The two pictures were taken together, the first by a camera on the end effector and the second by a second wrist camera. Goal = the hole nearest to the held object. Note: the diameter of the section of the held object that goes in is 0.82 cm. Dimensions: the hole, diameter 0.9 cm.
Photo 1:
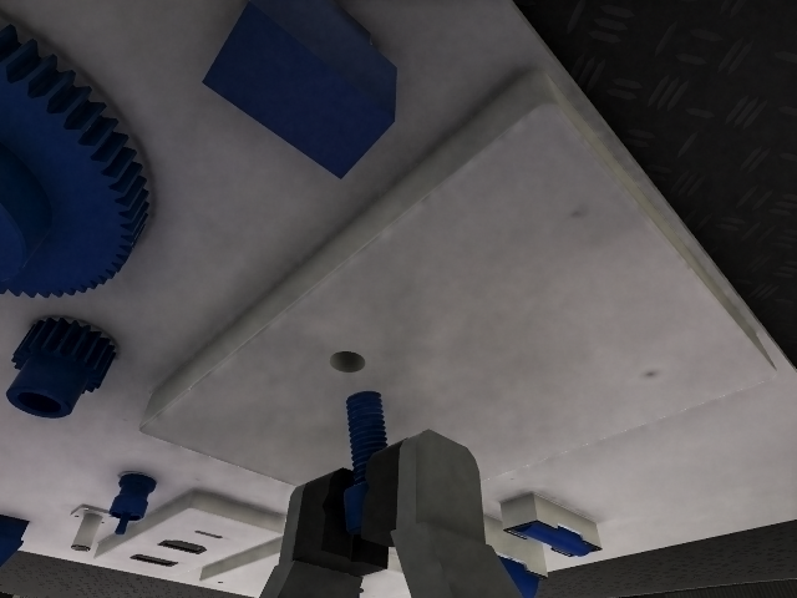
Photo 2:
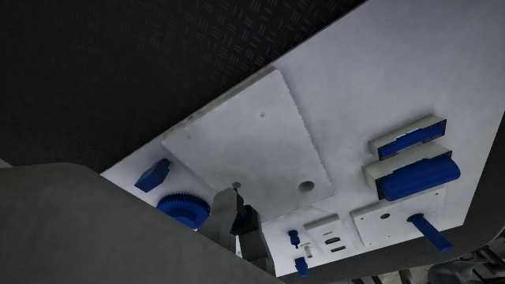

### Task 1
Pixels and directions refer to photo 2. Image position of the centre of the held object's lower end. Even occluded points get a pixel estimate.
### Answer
[232, 191]
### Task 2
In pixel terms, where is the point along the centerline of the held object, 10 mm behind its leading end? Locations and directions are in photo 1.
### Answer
[368, 440]
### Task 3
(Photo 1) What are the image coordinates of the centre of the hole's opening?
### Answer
[347, 362]
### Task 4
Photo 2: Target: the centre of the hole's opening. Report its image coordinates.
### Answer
[236, 185]
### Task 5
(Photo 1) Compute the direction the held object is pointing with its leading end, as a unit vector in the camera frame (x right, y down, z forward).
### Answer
[-0.15, -0.84, 0.52]
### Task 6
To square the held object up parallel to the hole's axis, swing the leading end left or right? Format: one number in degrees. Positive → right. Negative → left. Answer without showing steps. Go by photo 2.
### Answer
12
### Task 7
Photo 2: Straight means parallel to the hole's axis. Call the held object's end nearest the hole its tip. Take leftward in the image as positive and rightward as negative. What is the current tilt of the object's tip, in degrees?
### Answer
12°
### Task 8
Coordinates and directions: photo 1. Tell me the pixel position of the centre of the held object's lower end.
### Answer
[363, 397]
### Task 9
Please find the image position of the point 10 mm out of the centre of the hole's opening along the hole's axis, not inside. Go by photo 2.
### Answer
[235, 193]
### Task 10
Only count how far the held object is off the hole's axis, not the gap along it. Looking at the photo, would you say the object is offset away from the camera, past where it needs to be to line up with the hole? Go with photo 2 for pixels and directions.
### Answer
No
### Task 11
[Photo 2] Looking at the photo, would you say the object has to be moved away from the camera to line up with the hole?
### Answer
Yes
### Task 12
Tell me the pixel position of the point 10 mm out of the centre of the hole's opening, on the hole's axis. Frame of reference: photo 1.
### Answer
[343, 396]
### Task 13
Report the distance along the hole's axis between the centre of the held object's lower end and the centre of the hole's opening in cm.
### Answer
1.23 cm
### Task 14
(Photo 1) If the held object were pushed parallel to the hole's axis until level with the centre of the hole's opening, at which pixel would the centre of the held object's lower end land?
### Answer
[366, 353]
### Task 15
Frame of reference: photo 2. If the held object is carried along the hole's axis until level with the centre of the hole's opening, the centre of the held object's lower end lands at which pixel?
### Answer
[233, 181]
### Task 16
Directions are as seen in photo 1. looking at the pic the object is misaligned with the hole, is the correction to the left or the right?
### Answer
to the left
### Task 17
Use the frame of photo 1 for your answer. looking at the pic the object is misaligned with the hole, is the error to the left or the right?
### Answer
to the right
